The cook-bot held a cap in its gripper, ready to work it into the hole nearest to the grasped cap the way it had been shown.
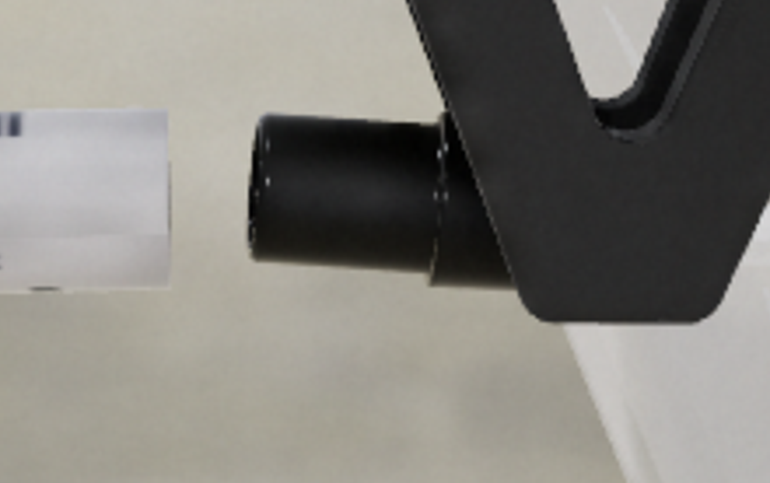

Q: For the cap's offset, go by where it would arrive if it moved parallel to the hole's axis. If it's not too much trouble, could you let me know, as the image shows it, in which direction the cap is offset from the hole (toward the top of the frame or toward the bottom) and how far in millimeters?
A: Toward the top of the frame, 0.7 mm

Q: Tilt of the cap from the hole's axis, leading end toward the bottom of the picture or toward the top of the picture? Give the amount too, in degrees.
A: 5° up

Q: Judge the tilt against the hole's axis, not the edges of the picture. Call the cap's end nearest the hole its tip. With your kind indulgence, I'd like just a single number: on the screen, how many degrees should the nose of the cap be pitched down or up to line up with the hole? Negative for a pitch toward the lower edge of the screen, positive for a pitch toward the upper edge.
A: -5°
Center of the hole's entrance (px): (169, 198)
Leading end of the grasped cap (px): (253, 187)
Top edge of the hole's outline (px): (168, 119)
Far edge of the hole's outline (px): (170, 198)
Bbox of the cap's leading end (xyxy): [245, 111, 260, 262]
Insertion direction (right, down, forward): [-1.00, 0.02, 0.06]
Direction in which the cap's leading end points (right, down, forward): [-1.00, -0.07, 0.00]
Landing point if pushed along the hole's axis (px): (170, 189)
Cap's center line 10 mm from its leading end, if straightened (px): (381, 184)
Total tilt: 6°
